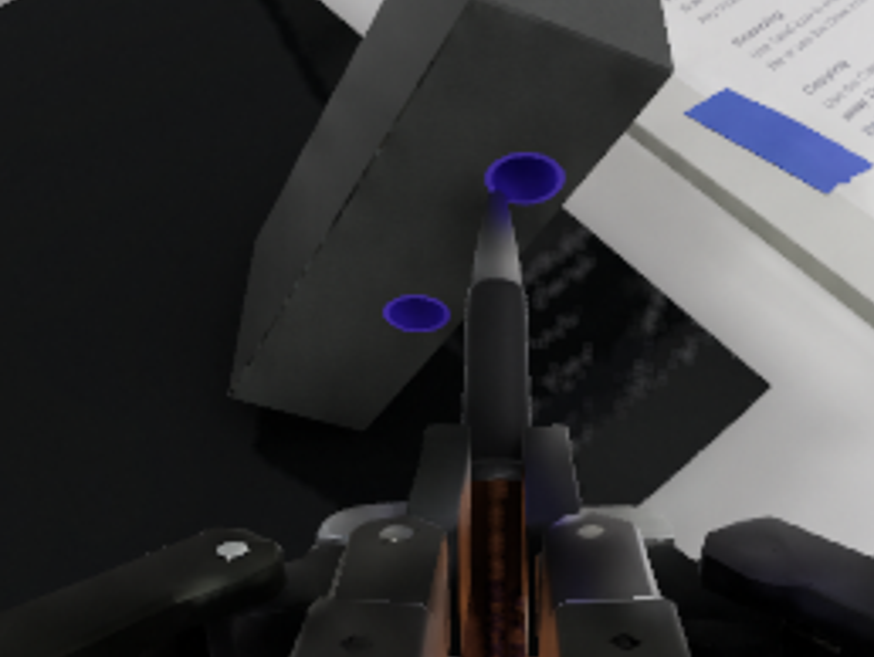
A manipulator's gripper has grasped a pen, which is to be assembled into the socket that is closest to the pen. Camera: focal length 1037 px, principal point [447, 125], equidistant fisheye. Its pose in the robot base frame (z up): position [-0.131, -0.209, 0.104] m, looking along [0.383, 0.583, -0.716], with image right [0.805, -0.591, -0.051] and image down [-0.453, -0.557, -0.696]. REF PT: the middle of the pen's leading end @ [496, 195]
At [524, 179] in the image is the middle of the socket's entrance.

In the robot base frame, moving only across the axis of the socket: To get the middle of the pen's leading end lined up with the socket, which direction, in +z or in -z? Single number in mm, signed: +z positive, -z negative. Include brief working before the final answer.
Move right ≈ 5.2 mm, along [0.79, -0.61, 0.01]
Move away from the camera ≈ -1.8 mm, along [0.00, 0.00, -1.00]
z: 5.2 × 0.01 + -1.8 × -1.0 = 1.9 mm
So: 1.9
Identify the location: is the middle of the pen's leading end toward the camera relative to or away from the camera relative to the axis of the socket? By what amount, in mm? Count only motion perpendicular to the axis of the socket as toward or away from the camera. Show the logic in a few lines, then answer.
Leading end at [496, 195], socket at [524, 179]
Gap along the axis ≈ 2.3 mm
Pushed straight in, it lands at [496, 185]
Its miss has a component of 6.3 px away from the camera
Scale that way ≈ 3.57 px/mm
Offset = 6.3 / 3.57 = 1.8 mm
So: away, 1.8 mm
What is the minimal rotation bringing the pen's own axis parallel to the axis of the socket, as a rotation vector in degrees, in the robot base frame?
[-8, 6, 0]
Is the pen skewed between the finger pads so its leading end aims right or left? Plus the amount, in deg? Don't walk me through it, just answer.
0 degrees
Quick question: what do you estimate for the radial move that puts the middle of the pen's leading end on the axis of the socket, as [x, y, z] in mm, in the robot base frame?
[4.1, -3.2, 1.8]
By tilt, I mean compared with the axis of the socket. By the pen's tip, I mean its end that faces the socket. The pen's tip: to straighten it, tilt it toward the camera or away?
Away, by 10°.
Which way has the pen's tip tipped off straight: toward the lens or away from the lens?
Toward the lens, by 10°.
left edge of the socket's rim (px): [491, 179]
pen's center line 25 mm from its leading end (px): [496, 321]
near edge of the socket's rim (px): [524, 156]
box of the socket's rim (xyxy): [491, 156, 558, 200]
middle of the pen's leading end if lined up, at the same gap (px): [525, 188]
